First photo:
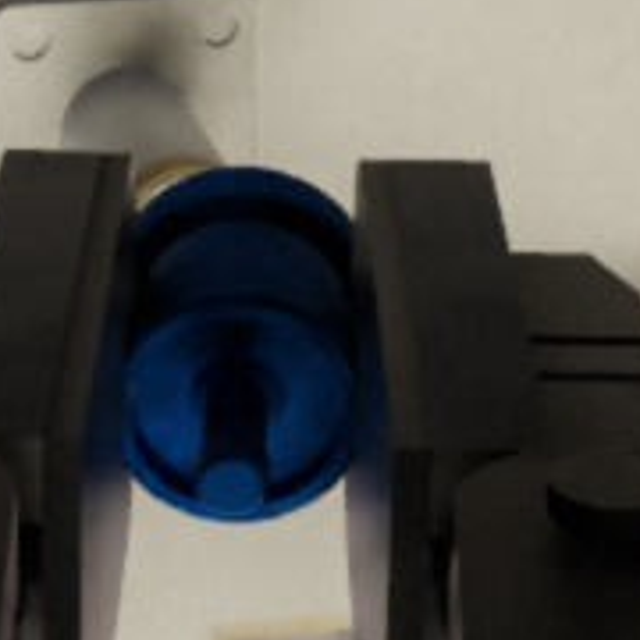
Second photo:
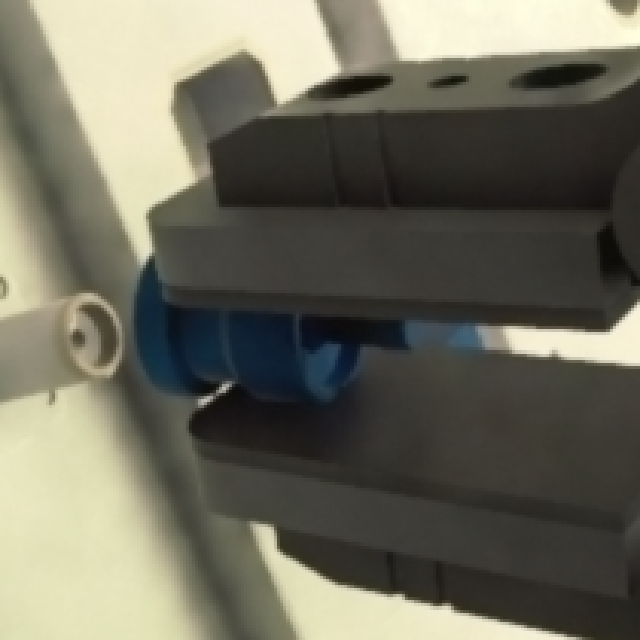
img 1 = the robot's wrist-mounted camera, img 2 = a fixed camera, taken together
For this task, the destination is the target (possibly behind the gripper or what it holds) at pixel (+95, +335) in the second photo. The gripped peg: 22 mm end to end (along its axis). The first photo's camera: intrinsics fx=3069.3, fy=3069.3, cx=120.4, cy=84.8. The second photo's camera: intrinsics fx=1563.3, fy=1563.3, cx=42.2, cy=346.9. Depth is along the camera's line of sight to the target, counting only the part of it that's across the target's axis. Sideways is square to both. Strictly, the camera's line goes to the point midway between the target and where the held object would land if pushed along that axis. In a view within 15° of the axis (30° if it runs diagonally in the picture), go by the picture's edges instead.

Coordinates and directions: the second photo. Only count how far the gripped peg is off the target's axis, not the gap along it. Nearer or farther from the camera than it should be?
nearer

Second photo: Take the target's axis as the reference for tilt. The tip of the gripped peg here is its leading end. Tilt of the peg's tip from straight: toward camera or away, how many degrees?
Toward, 6.4°

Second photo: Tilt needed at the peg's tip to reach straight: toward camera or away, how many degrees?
Away, 6.4°

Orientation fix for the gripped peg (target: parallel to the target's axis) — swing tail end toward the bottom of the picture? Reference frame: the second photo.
No

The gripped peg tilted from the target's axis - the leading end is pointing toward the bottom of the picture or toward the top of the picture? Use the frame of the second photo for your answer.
Up

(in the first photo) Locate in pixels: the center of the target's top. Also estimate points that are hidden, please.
(183,226)

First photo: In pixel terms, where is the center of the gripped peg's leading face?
(245,274)

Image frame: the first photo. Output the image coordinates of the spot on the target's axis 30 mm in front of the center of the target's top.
(319,472)

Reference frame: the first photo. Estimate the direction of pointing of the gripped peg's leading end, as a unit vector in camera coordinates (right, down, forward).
[0.06, -0.42, 0.91]

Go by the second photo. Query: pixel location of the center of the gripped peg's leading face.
(173,315)

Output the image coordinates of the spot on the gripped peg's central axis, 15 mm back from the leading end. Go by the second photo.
(332,322)

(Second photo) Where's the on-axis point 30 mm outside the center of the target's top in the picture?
(366,268)

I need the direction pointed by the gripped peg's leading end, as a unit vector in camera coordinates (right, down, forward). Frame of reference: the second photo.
[-0.80, -0.05, 0.60]

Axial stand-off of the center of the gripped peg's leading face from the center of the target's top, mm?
11.8 mm

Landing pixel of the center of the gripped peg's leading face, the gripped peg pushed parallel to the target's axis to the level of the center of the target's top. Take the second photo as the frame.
(77,339)

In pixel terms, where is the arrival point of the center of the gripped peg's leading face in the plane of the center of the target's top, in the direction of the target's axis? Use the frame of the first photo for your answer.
(196,188)
